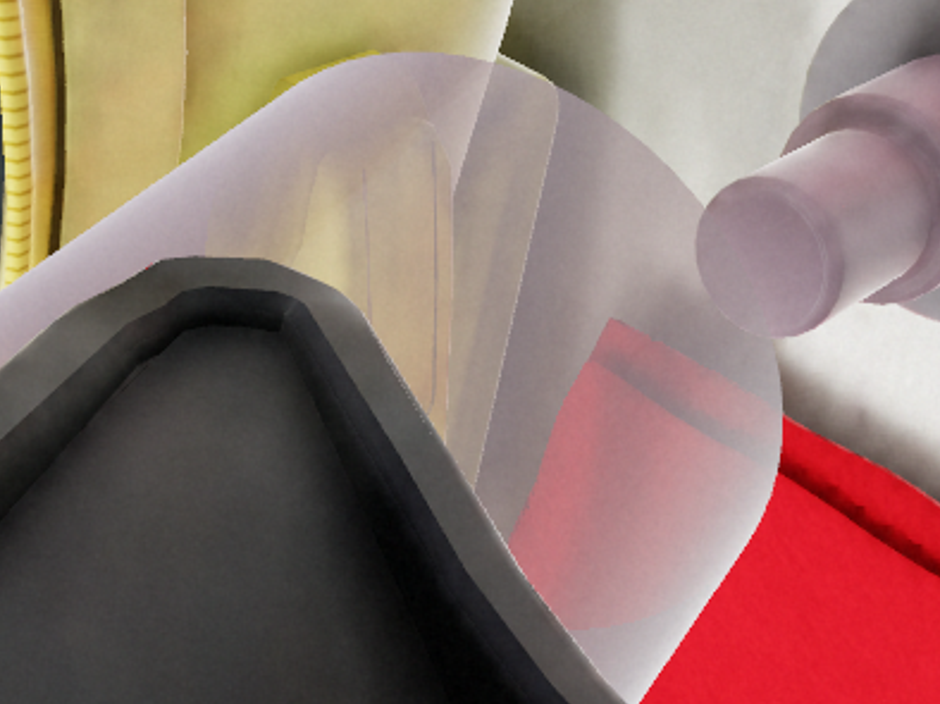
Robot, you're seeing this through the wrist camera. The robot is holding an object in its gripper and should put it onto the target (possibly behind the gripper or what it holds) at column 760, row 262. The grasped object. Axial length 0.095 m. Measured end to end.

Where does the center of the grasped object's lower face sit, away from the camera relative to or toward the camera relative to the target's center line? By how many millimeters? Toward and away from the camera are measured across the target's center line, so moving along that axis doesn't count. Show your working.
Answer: Leading end at (472, 364), target at (760, 262)
Gap along the axis ≈ 43.3 mm
Pushed straight on, it lands at (769, 207)
Its miss has a component of 33.4 px toward the camera
Scale that way ≈ 9.01 px/mm
Offset = 33.4 / 9.01 = 3.7 mm
=> 3.7 mm toward
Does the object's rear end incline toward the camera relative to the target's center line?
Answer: yes
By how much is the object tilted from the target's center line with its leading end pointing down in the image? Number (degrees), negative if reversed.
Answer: -12
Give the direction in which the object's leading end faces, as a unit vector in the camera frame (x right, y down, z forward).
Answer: [0.50, -0.54, 0.68]
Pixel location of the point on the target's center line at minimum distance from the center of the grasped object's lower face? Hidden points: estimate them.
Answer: (468, 426)
